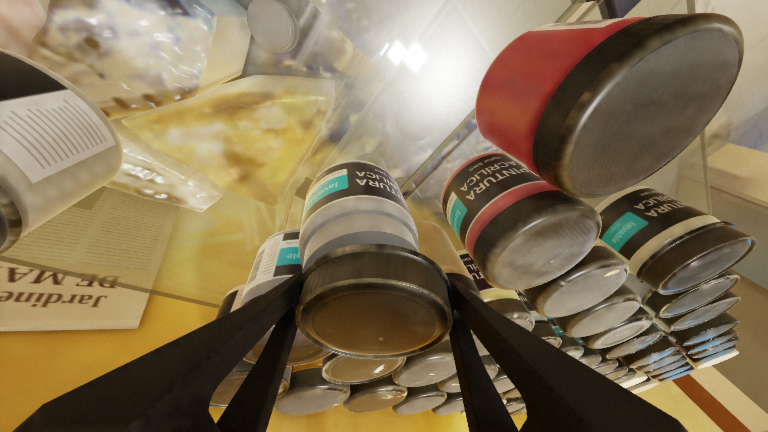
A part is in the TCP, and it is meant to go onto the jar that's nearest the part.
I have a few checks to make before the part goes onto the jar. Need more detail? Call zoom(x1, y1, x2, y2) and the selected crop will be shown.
zoom(240, 150, 520, 430)
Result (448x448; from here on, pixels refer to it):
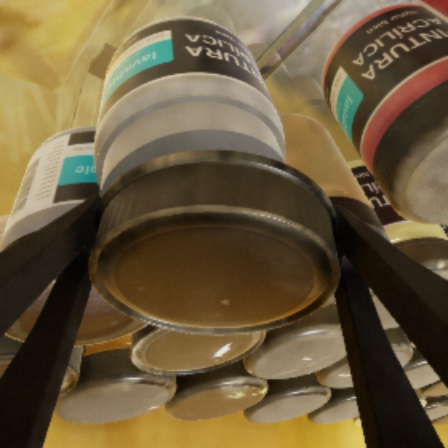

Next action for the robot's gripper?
Swing the part's tail end 10° to the right, pivoting on its leading end. Move the part 4.0 mm to the left and 1.8 mm toward the viewer. Then guide it straight on.

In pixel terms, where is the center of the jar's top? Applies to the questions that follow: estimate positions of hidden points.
(198, 201)

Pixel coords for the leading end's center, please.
(216, 234)

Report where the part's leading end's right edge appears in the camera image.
(335, 231)

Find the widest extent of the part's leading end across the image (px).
240 px

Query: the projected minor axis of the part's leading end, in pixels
141 px

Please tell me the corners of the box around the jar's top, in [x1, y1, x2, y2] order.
[99, 129, 290, 255]

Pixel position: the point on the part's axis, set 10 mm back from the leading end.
(215, 265)

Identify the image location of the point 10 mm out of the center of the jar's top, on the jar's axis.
(202, 228)

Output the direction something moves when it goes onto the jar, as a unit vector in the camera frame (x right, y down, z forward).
[-0.17, -0.60, 0.78]

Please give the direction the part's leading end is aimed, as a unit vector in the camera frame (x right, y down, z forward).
[0.01, -0.61, 0.79]

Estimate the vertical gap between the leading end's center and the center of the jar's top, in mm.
11.7 mm

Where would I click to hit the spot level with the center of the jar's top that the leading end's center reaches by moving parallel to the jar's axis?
(211, 203)

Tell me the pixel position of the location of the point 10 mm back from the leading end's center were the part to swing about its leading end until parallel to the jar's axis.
(221, 265)
